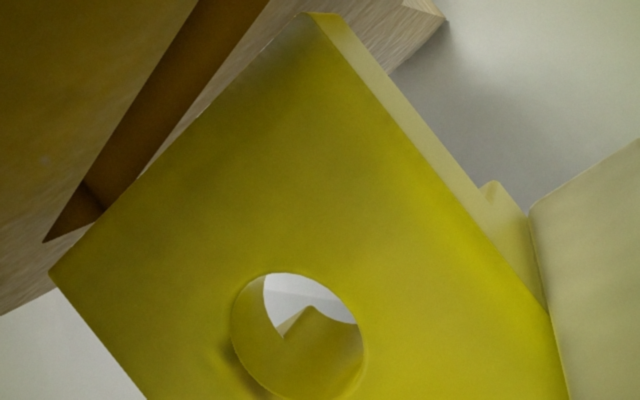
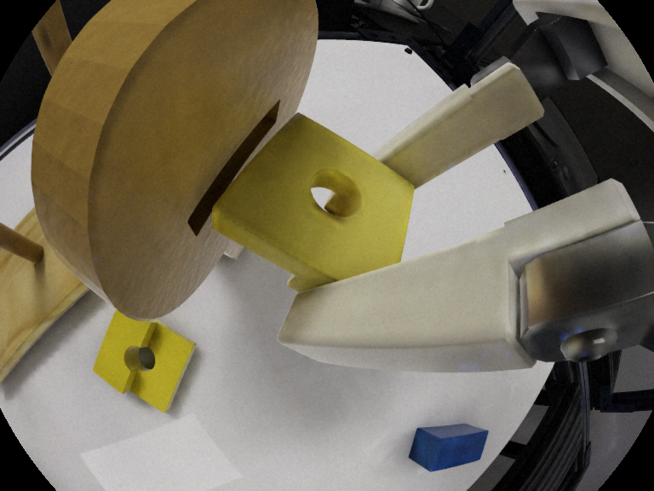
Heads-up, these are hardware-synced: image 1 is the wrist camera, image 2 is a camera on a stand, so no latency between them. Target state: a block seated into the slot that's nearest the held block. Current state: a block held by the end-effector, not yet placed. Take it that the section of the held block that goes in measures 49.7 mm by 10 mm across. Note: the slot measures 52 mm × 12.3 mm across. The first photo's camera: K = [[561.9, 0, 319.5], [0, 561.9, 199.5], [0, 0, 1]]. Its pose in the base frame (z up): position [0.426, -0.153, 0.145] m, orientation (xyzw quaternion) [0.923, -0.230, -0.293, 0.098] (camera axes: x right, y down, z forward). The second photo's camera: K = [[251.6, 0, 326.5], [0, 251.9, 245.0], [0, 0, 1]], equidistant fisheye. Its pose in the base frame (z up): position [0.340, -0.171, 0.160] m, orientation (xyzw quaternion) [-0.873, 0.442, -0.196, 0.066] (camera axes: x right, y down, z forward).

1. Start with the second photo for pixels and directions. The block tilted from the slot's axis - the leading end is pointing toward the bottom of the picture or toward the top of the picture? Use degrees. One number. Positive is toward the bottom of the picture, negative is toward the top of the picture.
-4
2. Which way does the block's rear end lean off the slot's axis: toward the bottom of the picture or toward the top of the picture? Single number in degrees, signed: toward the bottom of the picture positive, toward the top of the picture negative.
4
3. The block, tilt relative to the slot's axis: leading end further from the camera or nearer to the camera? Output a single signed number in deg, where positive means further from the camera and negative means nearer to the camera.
-2
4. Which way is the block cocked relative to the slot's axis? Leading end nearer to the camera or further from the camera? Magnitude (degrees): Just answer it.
nearer, 2°
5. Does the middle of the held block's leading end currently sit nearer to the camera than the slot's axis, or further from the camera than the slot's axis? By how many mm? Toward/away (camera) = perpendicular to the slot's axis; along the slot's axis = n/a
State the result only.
0 mm
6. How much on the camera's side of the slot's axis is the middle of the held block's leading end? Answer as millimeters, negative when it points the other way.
0
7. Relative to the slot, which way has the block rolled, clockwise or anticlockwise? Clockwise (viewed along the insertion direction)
clockwise
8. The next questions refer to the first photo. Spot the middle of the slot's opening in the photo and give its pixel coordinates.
(149, 125)
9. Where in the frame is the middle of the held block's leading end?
(176, 155)
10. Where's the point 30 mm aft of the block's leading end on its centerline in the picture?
(332, 350)
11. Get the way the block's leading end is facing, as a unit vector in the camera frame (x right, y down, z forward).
[-0.62, -0.78, 0.00]
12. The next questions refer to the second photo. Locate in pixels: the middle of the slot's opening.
(239, 159)
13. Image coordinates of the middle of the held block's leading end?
(258, 159)
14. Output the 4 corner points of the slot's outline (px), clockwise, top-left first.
(280, 98), (276, 122), (196, 237), (187, 221)
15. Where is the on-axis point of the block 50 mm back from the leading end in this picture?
(394, 240)
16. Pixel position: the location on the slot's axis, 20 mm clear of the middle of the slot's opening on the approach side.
(296, 186)
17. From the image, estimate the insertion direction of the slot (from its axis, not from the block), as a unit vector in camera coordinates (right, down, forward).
[-0.89, -0.44, -0.14]
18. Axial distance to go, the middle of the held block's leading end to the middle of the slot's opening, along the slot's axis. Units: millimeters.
6 mm
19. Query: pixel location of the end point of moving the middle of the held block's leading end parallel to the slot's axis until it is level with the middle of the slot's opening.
(242, 151)
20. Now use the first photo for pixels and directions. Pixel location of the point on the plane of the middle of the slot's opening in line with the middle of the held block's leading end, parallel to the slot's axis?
(147, 117)
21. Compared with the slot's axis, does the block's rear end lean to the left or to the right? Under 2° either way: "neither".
neither
